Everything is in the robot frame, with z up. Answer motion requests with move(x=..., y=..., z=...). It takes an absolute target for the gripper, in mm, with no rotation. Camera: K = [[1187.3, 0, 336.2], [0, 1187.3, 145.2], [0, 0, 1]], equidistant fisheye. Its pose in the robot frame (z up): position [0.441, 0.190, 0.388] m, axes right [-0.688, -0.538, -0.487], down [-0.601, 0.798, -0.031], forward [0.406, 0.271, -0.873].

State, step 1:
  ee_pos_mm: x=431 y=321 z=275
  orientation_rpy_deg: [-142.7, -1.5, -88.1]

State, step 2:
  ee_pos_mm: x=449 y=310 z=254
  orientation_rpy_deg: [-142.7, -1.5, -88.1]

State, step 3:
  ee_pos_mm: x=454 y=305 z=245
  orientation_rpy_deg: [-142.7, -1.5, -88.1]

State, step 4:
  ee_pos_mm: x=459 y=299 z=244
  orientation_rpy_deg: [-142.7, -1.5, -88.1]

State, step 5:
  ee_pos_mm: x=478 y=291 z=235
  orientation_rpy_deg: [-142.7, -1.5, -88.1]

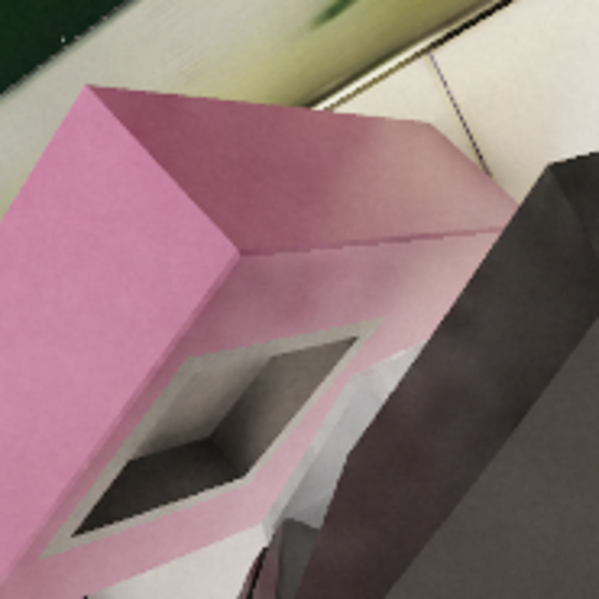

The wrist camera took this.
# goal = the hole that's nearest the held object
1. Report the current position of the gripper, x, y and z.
x=478 y=291 z=235
